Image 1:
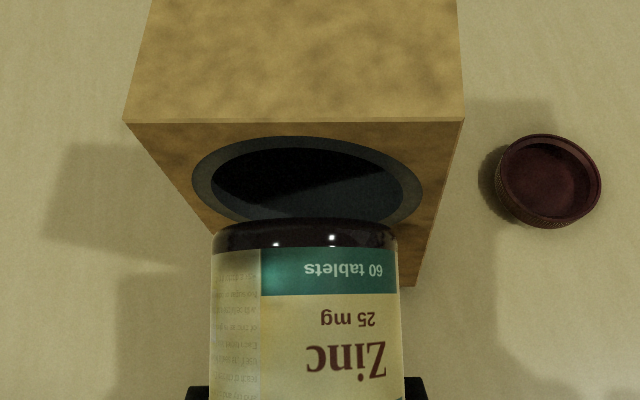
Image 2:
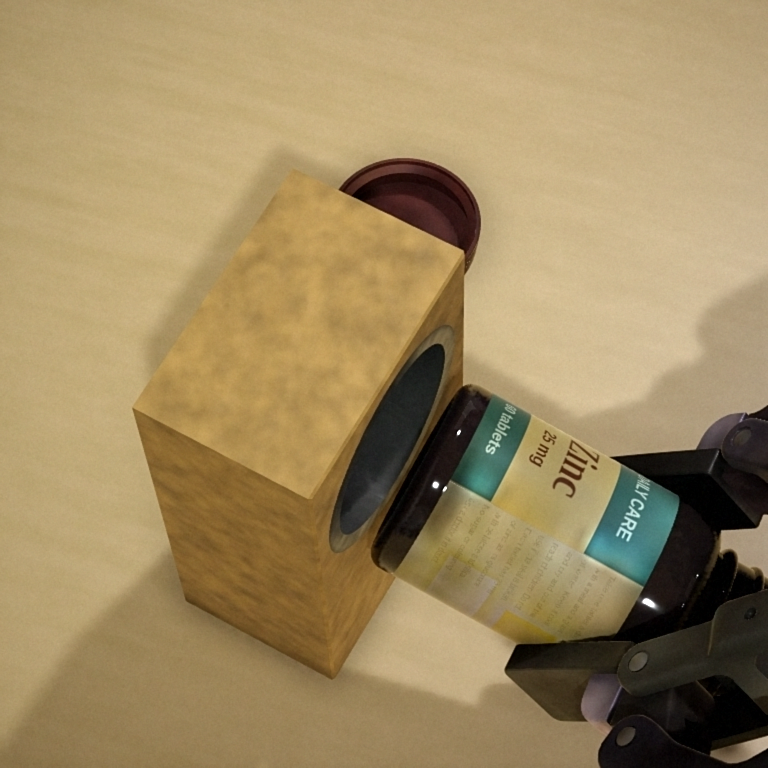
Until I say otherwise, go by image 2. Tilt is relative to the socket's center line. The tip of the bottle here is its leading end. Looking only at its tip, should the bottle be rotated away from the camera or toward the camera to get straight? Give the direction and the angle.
Away from the camera, 14.1°
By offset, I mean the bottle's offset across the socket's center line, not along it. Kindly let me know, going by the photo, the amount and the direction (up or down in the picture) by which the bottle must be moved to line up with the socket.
Up, 4 mm
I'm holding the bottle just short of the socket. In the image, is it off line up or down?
down
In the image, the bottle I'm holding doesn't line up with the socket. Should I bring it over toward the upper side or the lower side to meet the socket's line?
upper
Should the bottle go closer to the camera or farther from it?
Closer
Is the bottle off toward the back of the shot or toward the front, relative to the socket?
Toward the back
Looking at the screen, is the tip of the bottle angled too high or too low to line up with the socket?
Too high
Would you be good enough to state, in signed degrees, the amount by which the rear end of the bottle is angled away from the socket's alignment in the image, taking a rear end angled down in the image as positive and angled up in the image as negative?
+1.9°
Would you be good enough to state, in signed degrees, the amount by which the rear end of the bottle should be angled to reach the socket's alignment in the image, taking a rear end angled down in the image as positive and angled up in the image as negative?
-1.9°
